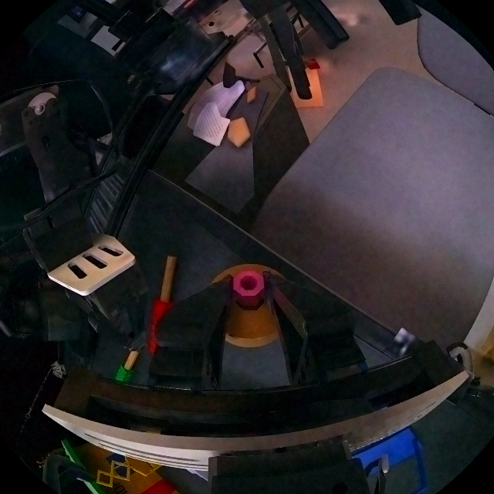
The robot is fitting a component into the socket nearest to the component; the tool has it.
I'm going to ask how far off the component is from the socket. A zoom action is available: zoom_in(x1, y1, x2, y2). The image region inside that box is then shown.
zoom_in(190, 240, 290, 340)
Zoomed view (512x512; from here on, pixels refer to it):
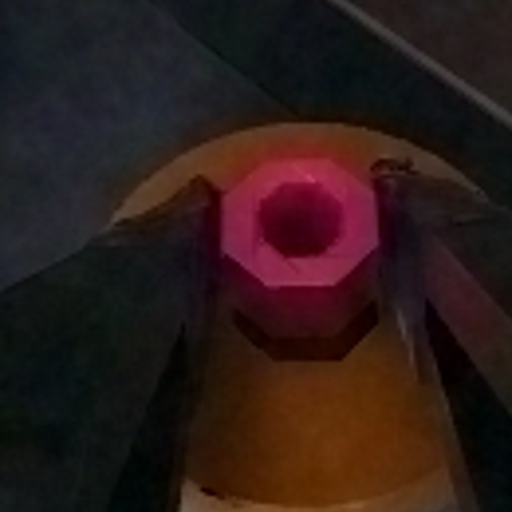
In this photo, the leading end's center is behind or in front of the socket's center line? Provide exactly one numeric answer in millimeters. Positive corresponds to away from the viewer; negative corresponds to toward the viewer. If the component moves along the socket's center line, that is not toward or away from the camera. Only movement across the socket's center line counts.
+1.8
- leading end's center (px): (301,274)
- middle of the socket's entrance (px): (305,295)
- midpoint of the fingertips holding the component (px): (297,195)
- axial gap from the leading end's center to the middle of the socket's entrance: 2.4 mm
